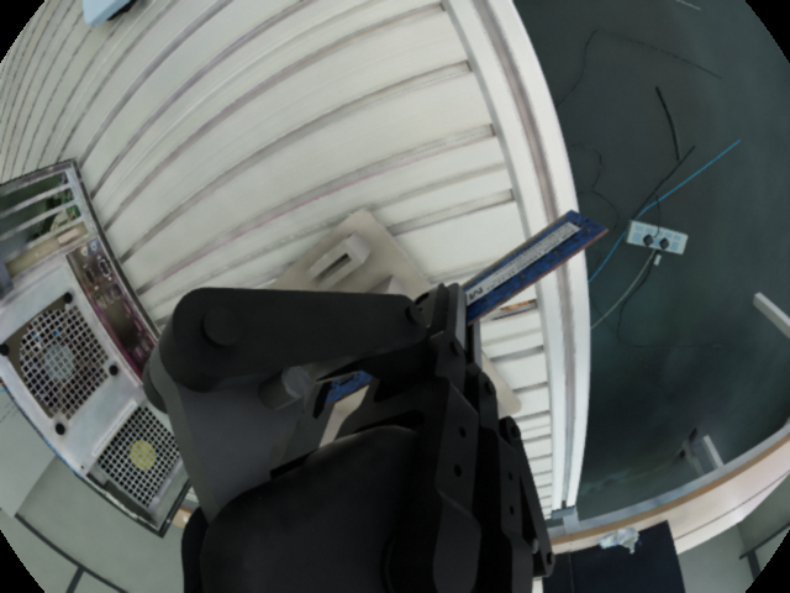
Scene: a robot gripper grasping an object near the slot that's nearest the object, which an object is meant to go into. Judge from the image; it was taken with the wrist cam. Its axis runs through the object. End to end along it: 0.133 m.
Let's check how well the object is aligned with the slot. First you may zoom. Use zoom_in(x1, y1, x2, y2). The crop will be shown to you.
zoom_in(290, 150, 640, 500)
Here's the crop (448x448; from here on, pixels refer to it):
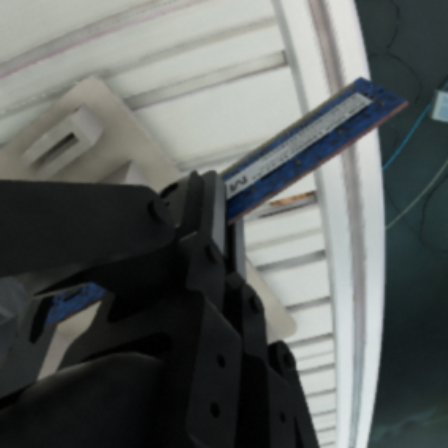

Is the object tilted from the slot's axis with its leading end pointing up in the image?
no

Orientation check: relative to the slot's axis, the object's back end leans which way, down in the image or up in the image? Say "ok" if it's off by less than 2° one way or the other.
up
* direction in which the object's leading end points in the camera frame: [-0.77, 0.54, 0.34]
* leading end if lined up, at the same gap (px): (75, 297)
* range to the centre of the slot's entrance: 17.8 cm
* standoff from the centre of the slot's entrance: 19.9 mm
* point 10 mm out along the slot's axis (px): (59, 305)
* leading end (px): (54, 301)
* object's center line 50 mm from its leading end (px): (160, 236)

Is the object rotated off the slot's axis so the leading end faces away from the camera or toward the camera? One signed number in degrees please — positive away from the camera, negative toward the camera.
-3

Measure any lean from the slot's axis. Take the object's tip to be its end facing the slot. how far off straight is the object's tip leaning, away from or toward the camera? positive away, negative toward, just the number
-3°
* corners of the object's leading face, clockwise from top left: (61, 275), (63, 277), (45, 330), (43, 328)
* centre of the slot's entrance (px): (43, 313)

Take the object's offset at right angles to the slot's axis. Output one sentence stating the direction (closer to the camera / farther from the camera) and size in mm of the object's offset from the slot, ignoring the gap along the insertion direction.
The object is 12.8 mm closer to the camera.

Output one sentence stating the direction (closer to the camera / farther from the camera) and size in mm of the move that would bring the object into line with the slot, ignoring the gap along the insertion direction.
Move it 12.8 mm farther from the camera.
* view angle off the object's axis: 52°
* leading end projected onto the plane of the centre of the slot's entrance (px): (21, 316)
